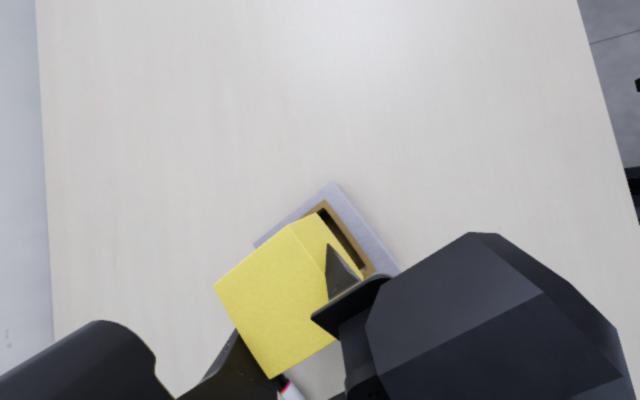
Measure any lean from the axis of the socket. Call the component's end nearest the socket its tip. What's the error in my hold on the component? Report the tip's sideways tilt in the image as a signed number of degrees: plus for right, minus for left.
-2°

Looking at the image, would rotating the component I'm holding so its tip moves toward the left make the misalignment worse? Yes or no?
Yes

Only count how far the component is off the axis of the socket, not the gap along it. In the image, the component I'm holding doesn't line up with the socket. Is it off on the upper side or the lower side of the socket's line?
lower

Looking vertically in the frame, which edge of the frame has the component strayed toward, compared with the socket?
The bottom edge

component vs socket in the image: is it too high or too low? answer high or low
low

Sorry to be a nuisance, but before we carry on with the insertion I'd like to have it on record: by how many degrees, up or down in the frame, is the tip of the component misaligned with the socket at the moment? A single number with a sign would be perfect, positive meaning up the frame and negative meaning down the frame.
+6°

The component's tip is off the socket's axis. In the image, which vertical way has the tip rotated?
Up
